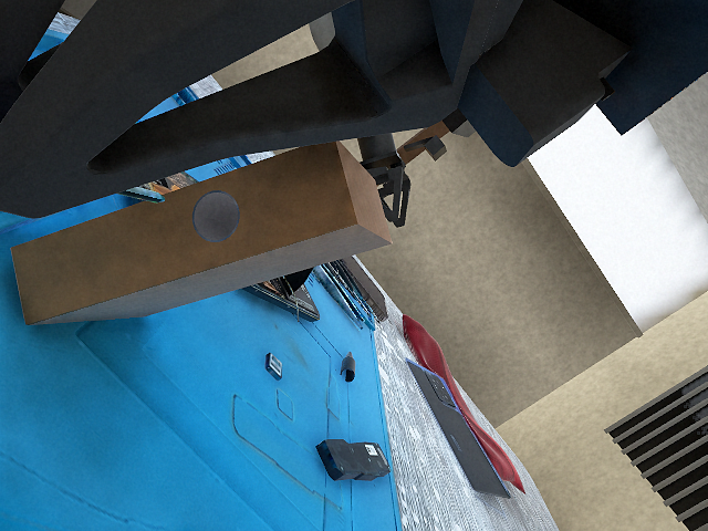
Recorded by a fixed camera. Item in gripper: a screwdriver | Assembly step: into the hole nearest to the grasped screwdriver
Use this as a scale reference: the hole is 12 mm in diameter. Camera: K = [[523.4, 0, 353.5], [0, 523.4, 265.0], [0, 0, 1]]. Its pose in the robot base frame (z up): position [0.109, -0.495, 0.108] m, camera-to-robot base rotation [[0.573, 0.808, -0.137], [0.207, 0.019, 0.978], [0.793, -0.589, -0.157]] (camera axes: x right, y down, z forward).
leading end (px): (164, 199)
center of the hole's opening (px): (215, 216)
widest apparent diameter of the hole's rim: 48 px
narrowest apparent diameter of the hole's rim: 43 px
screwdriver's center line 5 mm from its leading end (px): (150, 196)
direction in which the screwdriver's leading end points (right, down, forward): [0.23, 0.03, 0.97]
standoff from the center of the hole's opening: 15.5 mm
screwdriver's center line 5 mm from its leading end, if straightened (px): (150, 195)
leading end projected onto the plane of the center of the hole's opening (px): (199, 209)

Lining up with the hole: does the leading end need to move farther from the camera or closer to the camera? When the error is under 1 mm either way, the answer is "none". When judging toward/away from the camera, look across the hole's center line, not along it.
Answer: closer

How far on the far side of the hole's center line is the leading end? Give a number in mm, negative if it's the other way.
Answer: 4.9

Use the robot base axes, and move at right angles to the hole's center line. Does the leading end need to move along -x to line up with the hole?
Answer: no

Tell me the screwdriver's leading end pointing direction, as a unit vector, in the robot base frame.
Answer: [0.02, 1.00, 0.02]
